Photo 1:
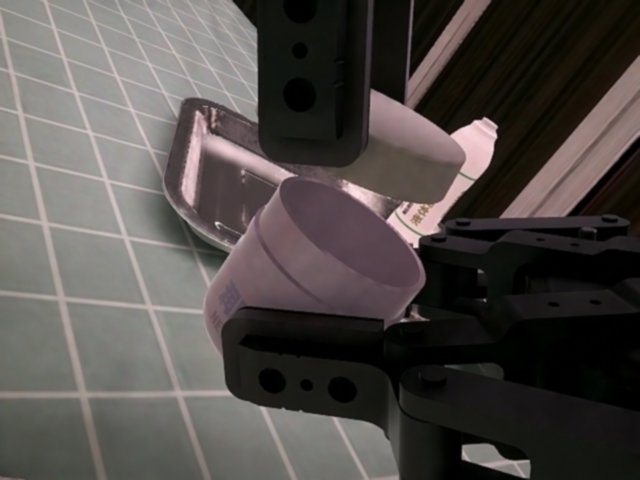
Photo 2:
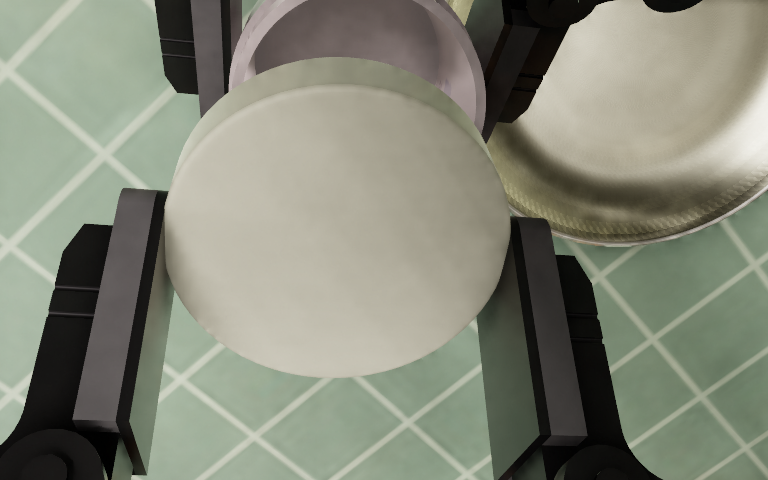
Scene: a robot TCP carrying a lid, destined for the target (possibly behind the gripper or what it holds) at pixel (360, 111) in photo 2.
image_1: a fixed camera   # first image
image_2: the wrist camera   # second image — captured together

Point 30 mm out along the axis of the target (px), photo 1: (423, 136)
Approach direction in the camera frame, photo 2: [-0.10, -0.42, 0.90]
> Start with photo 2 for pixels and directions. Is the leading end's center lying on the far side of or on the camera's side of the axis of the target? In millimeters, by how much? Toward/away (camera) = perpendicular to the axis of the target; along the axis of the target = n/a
11.4 mm to the far side
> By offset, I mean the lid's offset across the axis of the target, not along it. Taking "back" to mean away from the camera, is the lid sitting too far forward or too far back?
too far back
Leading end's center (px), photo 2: (337, 212)
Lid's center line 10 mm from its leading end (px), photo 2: (339, 245)
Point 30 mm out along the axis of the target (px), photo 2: (375, 168)
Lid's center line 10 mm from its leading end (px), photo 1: (369, 113)
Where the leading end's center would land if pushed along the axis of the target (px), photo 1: (318, 197)
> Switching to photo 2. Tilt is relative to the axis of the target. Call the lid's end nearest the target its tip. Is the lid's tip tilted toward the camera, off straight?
Yes.
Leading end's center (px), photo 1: (351, 148)
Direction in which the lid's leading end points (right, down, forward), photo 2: [-0.08, -0.54, 0.84]
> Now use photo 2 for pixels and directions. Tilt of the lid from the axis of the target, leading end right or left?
Right
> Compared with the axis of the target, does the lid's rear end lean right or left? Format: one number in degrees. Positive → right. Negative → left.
-2
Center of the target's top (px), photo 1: (354, 230)
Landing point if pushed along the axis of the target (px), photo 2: (333, 177)
